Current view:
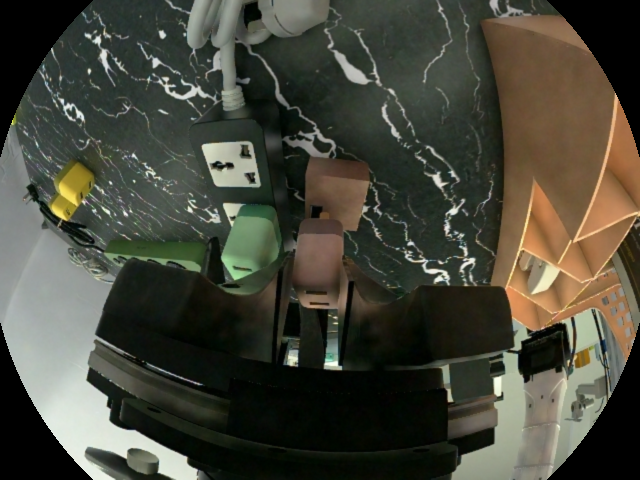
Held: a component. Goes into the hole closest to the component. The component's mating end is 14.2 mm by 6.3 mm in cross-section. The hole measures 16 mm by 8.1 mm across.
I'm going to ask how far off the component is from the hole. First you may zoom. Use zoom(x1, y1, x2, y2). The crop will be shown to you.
zoom(270, 190, 370, 290)
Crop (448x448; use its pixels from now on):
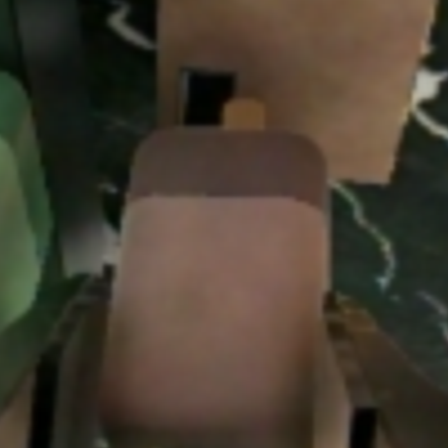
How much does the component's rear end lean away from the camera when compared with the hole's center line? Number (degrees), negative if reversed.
2
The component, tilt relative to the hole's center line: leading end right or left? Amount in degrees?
1° left
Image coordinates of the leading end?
(248, 128)
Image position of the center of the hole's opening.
(205, 109)
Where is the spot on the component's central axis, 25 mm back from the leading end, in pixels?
(235, 257)
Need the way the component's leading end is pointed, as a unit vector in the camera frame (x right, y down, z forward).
[0.09, -0.81, 0.58]
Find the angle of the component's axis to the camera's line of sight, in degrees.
49
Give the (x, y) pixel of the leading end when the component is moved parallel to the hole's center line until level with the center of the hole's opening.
(249, 115)
